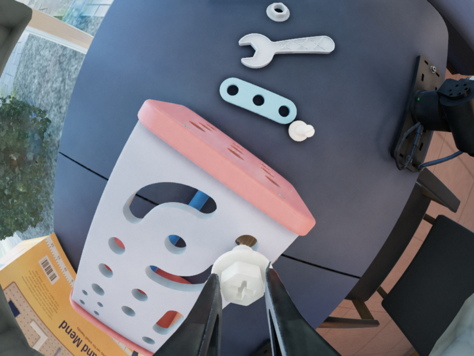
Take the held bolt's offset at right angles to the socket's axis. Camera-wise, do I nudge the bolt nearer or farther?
nearer

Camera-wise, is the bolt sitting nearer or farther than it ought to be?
farther

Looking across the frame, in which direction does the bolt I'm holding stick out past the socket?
To the left.

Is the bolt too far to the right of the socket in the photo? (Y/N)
N

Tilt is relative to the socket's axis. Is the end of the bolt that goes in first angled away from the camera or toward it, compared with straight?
away
